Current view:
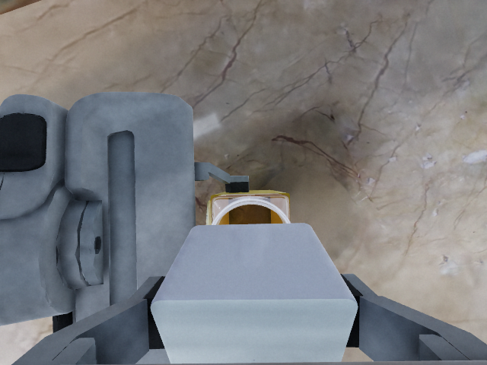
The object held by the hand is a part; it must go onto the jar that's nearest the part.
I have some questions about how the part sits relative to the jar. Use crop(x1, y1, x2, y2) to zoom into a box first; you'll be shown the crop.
crop(130, 135, 360, 365)
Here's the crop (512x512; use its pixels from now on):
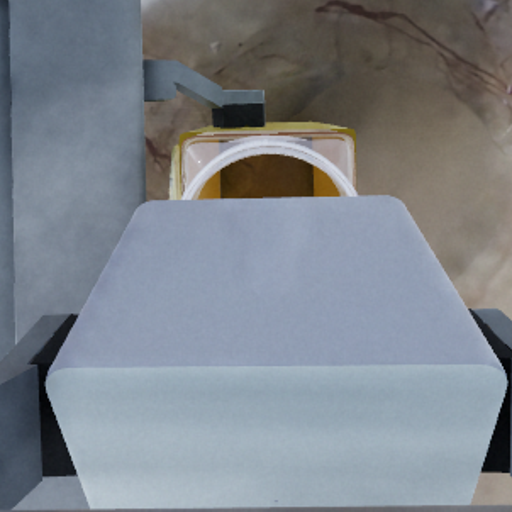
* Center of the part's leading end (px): x=271, y=296
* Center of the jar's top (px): x=270, y=245
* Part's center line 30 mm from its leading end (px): x=275, y=461
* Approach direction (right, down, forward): [0.02, 0.02, 1.00]
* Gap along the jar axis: 15.1 mm
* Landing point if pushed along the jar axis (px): x=270, y=271
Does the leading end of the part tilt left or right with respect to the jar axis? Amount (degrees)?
Right, 1.4°
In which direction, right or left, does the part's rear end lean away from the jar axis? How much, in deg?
Left, 1.4°
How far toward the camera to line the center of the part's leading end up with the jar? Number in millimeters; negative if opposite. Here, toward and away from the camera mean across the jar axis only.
6.3
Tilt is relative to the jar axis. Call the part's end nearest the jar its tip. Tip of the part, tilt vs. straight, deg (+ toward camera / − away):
25.9°
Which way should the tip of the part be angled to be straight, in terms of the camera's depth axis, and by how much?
Away from the camera, 25.9°
